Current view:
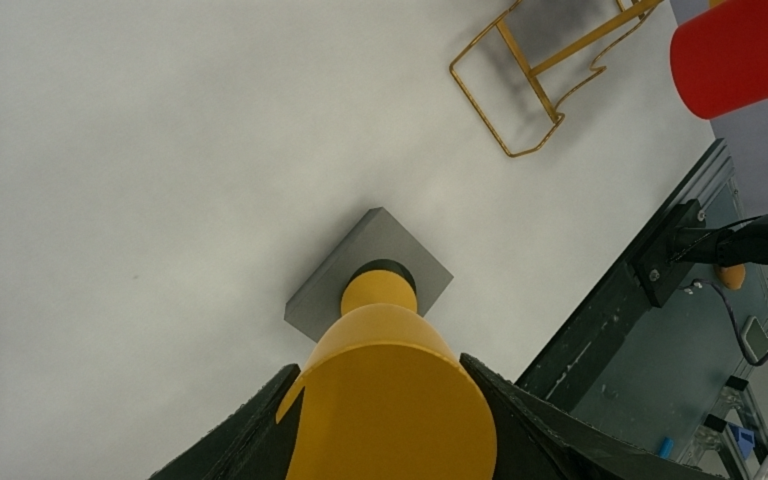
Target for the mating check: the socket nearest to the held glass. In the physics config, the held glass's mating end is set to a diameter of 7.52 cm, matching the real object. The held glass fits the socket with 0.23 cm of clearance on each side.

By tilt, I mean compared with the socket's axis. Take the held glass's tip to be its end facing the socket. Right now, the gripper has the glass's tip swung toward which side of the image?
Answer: Right
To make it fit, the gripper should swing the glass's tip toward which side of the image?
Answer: Left
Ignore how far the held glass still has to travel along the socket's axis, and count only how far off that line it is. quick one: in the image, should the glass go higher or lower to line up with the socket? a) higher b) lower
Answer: a
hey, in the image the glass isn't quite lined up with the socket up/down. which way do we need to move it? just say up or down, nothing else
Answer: up
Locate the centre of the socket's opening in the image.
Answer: [381, 296]
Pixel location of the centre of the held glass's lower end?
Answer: [379, 307]
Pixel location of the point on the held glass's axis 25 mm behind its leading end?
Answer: [379, 316]
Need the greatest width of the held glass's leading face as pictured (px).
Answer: 76 px
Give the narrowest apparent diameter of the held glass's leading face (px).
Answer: 74 px
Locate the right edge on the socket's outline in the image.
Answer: [416, 293]
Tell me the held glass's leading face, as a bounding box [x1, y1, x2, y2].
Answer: [341, 269, 416, 344]
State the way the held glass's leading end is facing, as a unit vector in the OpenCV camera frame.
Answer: [-0.03, -0.06, 1.00]
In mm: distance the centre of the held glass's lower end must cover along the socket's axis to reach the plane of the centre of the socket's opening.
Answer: Can't tell exactly at this size: probably 10 to 39 mm. A closer look would settle it.
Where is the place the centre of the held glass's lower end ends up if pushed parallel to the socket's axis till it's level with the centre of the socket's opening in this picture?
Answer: [375, 303]
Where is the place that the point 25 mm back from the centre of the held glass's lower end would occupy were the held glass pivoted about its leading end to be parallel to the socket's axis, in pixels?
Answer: [387, 315]
